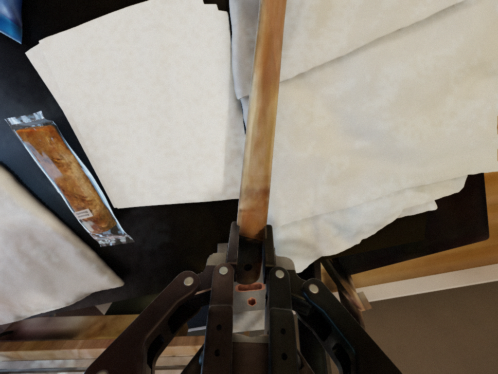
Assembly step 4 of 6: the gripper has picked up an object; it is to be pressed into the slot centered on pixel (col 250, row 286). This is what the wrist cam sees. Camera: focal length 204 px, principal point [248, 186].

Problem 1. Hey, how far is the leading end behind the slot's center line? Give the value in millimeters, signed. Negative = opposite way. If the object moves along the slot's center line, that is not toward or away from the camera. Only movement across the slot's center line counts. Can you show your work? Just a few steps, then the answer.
Leading end at [246, 281], slot at [250, 286]
Gap along the axis ≈ 24.2 mm
Pushed straight in, it lands at [246, 299]
Its miss has a component of 12.5 px toward the viewer
Scale that way ≈ 0.94 px/mm
Offset = 12.5 / 0.94 = 13.3 mm
=> -13.3

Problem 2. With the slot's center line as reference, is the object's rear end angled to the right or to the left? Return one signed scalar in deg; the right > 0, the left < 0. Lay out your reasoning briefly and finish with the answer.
Leading end at [246, 281]
50 mm back along its center line: [250, 236]
If it were straight, that would be at [246, 237]
The difference has a component of 3.4 px to the right
At about 1.28 px/mm, that's 3.4 / 1.28 = 2.7 mm
Its rear end leans asin(2.7 / 50) = 3° that way, so its leading end points to the left
=> 3

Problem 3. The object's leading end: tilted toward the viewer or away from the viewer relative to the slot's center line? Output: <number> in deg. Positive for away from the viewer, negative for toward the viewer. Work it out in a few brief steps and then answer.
Leading end at [246, 281]
50 mm back along its center line: [250, 236]
If it were straight, that would be at [246, 237]
The difference has a component of 1.6 px away from the viewer
At about 0.85 px/mm, that's 1.6 / 0.85 = 1.9 mm
Its rear end leans asin(1.9 / 50) = 2° that way, so its leading end points toward the viewer
=> -2
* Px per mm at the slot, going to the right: 1.0
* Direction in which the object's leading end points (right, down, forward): [-0.07, 0.91, 0.41]
